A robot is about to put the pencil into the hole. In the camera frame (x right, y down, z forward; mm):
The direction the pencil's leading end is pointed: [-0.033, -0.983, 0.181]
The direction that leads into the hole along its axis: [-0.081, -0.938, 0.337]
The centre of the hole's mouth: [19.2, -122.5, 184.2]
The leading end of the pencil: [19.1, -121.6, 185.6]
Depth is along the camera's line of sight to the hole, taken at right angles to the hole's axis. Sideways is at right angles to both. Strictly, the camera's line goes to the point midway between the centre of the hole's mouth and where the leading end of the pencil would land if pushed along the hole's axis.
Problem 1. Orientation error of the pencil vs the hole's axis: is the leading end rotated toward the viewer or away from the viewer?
Toward

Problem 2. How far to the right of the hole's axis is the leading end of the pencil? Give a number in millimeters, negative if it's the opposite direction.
-0.5

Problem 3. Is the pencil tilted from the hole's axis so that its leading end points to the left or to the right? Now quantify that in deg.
Right, 5°

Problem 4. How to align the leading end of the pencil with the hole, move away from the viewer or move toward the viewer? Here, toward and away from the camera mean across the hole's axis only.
Toward
